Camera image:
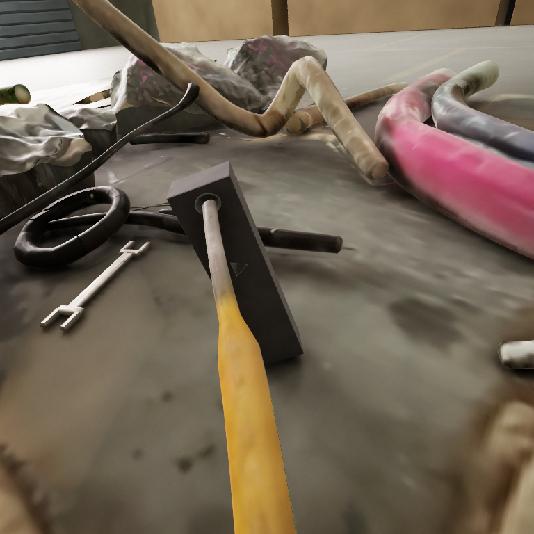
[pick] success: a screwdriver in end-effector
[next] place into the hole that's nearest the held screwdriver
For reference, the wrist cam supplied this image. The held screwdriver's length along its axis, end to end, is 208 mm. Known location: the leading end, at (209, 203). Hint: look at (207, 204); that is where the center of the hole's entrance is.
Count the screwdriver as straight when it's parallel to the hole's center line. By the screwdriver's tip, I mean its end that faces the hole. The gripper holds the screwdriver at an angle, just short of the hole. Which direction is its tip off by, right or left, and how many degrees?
Left, 8 degrees

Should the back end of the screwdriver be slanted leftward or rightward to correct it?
It should be slanted leftward.

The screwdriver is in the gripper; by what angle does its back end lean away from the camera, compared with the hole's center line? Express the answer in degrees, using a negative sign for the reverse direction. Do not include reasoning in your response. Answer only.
+8

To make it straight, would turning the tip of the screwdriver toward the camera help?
No

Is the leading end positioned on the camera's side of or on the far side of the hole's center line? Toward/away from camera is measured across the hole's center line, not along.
camera's side

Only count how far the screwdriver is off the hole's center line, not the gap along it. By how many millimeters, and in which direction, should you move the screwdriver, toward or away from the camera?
2.0 mm away from the camera
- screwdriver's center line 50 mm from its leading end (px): (225, 309)
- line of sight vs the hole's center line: 25 degrees
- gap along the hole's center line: 3.8 mm
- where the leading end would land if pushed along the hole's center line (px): (209, 199)
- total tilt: 11 degrees
